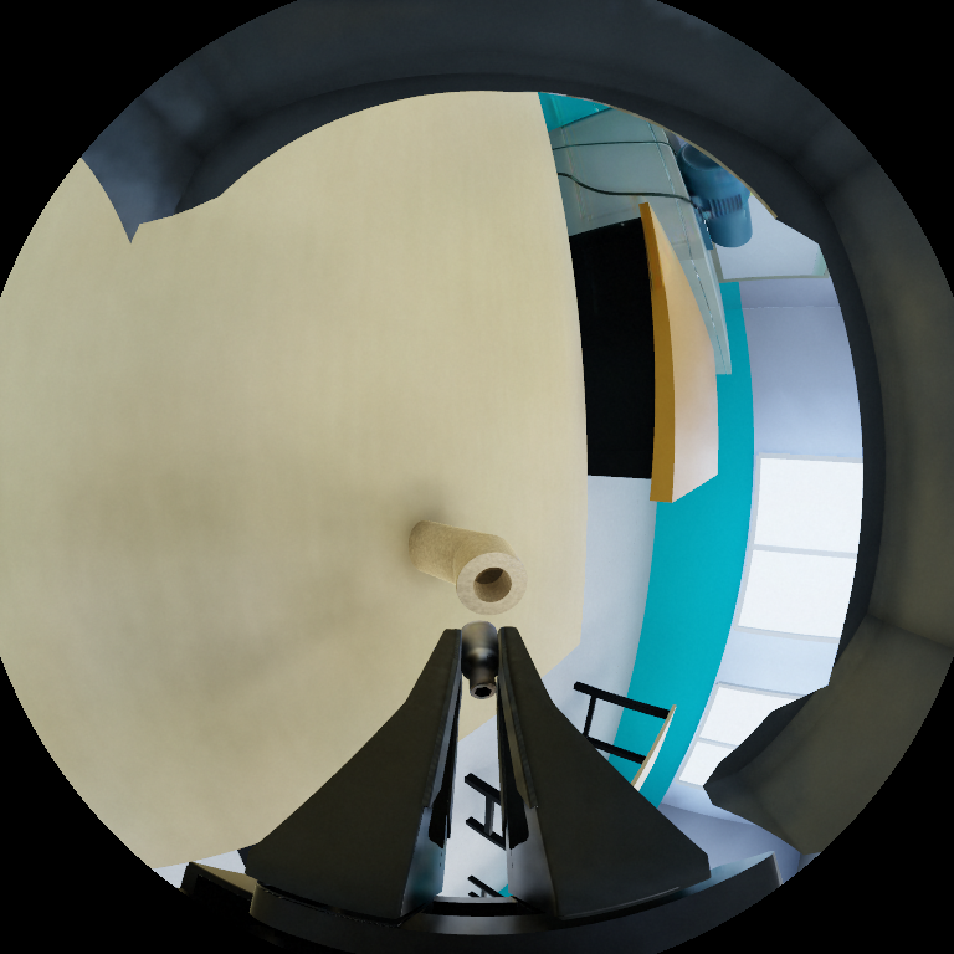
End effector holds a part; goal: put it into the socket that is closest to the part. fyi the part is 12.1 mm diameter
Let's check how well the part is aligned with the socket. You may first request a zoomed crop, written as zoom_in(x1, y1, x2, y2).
zoom_in(370, 530, 570, 730)
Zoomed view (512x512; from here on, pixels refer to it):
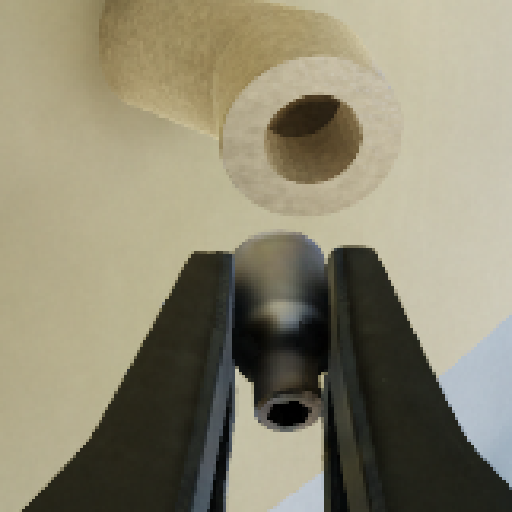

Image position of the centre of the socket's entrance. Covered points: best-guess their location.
(313, 140)

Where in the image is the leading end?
(276, 264)

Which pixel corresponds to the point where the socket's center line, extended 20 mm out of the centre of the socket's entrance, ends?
(342, 221)

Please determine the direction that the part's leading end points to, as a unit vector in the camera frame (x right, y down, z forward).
[-0.05, -0.28, 0.96]

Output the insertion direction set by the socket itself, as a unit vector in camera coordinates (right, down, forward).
[-0.12, -0.17, 0.98]

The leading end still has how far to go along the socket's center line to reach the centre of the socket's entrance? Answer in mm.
14.2 mm

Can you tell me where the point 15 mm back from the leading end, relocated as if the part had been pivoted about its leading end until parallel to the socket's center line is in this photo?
(294, 342)

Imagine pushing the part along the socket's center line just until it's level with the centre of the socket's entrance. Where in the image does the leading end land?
(263, 204)

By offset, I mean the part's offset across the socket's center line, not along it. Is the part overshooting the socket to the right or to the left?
left

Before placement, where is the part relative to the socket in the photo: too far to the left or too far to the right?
It's too far to the left.

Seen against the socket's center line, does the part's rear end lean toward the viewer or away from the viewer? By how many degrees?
6° away

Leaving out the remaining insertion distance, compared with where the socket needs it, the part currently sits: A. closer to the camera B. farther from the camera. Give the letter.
B

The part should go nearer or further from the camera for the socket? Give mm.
Nearer, 7.6 mm.

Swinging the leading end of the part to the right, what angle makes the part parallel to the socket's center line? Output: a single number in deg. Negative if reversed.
-5

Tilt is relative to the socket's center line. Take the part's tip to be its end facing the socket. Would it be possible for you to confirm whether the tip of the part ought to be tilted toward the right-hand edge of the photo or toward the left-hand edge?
It ought to be tilted toward the left-hand edge.

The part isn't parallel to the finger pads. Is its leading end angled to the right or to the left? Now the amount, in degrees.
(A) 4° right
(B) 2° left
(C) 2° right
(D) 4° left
D
